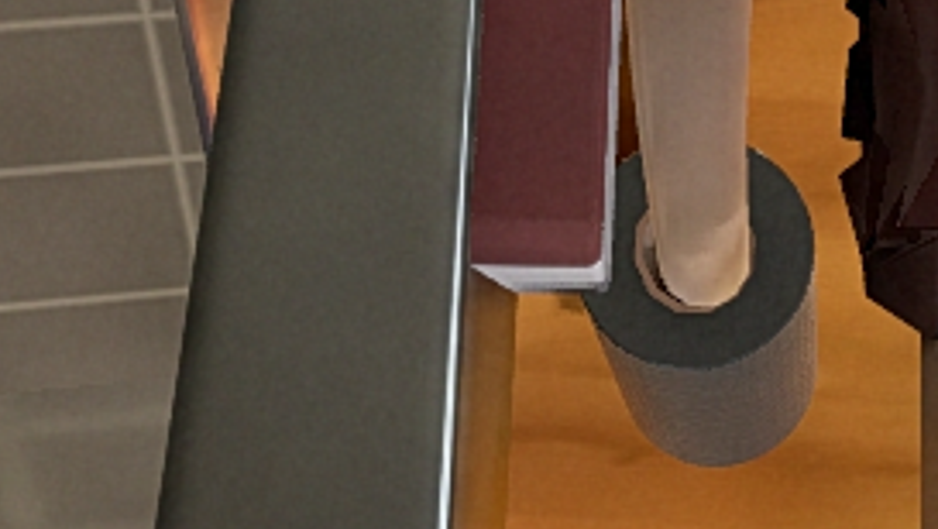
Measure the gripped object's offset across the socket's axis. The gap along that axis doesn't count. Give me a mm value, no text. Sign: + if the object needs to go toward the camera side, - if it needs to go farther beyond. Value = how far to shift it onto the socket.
-9
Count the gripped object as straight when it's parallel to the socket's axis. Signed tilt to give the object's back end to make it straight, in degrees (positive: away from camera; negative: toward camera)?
+2°
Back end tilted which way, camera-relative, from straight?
Toward the camera.
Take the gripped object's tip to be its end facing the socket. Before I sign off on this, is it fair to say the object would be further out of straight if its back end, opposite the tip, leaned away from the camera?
No
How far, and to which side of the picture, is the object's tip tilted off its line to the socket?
2° to the left
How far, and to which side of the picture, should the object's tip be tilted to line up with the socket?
2° to the right
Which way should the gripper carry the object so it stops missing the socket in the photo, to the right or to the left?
It should carry it to the left.
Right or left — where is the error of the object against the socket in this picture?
Right
